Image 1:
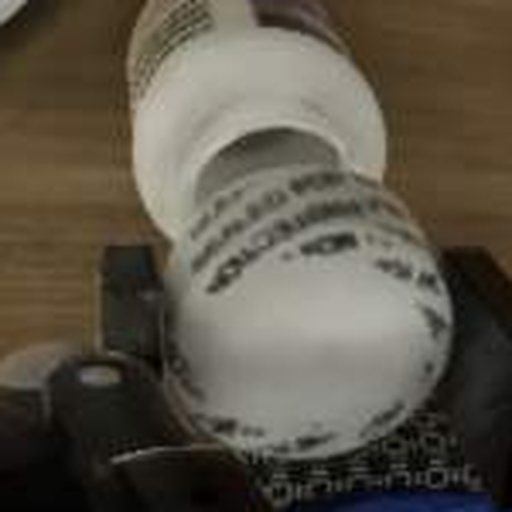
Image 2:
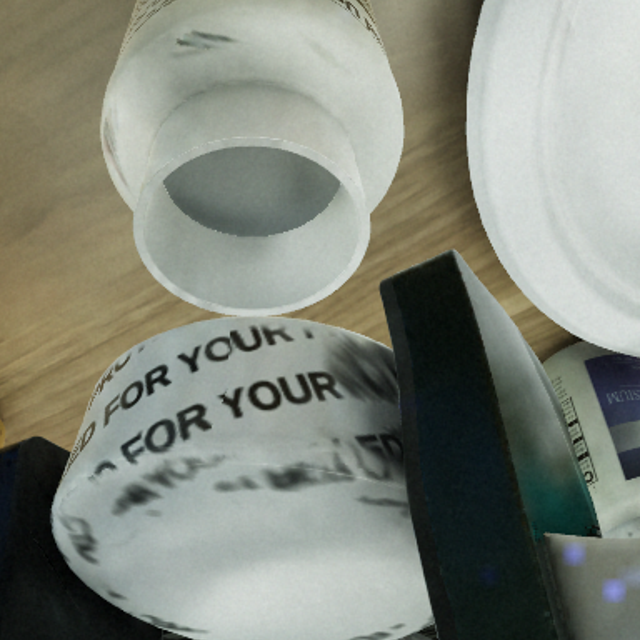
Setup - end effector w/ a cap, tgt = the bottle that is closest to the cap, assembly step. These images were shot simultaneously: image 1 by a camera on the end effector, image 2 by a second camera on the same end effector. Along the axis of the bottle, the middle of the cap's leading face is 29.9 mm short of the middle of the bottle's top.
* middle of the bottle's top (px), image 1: (276, 207)
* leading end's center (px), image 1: (297, 277)
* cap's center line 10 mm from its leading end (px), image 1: (308, 320)
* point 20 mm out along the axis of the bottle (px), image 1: (293, 263)
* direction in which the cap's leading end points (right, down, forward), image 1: [-0.01, -0.54, 0.84]
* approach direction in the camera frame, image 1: [0.02, -0.43, 0.90]
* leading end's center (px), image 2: (277, 439)
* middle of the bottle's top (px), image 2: (251, 236)
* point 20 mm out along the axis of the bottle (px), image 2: (251, 355)
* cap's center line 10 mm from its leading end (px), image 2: (270, 519)
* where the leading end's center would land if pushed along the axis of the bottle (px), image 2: (272, 246)
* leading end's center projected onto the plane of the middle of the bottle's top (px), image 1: (271, 190)
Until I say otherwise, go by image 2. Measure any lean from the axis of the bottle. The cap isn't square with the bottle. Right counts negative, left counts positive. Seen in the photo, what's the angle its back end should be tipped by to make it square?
-5°
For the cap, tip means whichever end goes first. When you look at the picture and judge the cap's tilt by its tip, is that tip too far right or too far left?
The tip is too far right.
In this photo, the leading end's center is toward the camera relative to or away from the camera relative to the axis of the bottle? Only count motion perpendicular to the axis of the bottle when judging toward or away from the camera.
away
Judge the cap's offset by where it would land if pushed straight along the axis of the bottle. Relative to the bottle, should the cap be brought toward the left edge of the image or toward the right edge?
It should be brought toward the left edge.
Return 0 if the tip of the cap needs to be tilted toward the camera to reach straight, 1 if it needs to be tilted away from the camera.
0
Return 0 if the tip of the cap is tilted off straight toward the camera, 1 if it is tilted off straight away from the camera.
1
